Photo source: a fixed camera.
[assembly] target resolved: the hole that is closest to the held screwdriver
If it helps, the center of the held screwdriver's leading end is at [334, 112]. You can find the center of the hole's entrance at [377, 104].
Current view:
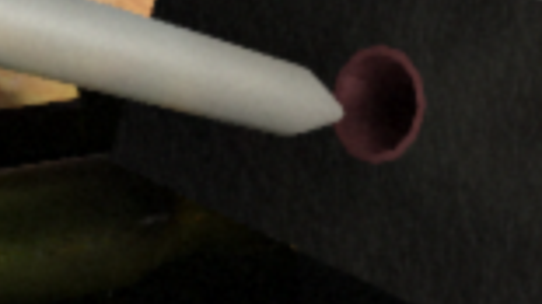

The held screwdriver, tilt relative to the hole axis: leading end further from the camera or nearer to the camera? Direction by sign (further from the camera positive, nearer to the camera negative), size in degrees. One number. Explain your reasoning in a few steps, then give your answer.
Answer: Leading end at [334, 112]
30 mm back along its center line: [136, 53]
If it were straight, that would be at [60, 88]
The difference has a component of 63.3 px nearer to the camera
At about 10.64 px/mm, that's 63.3 / 10.64 = 5.9 mm
Its rear end leans asin(5.9 / 30) = 11° that way, so its leading end points further from the camera
Answer: +11

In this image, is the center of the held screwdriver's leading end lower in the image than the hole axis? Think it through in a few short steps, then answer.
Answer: Leading end at [334, 112], hole at [377, 104]
Gap along the axis ≈ 3.7 mm
Pushed straight in, it lands at [361, 115]
Its miss has a component of 12.6 px toward the bottom of the picture
Scale that way ≈ 12.23 px/mm
Offset = 12.6 / 12.23 = 1.0 mm
Answer: Yes

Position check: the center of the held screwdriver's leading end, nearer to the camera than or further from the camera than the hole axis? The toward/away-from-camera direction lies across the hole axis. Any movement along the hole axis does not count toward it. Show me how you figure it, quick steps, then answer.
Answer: Leading end at [334, 112], hole at [377, 104]
Gap along the axis ≈ 3.7 mm
Pushed straight in, it lands at [361, 115]
Its miss has a component of 14.1 px further from the camera
Scale that way ≈ 9.7 px/mm
Offset = 14.1 / 9.7 = 1.5 mm
Answer: Further

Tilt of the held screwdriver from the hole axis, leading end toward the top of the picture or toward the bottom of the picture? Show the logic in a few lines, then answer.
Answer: Leading end at [334, 112]
30 mm back along its center line: [136, 53]
If it were straight, that would be at [60, 88]
The difference has a component of 41.5 px toward the top of the picture
At about 15.04 px/mm, that's 41.5 / 15.04 = 2.8 mm
Its rear end leans asin(2.8 / 30) = 5° that way, so its leading end points toward the bottom of the picture
Answer: Down

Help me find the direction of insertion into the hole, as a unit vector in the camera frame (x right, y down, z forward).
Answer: [0.57, 0.15, 0.81]

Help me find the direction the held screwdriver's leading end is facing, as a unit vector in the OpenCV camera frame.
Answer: [0.38, 0.23, 0.89]

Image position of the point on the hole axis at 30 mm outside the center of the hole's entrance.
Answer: [116, 78]
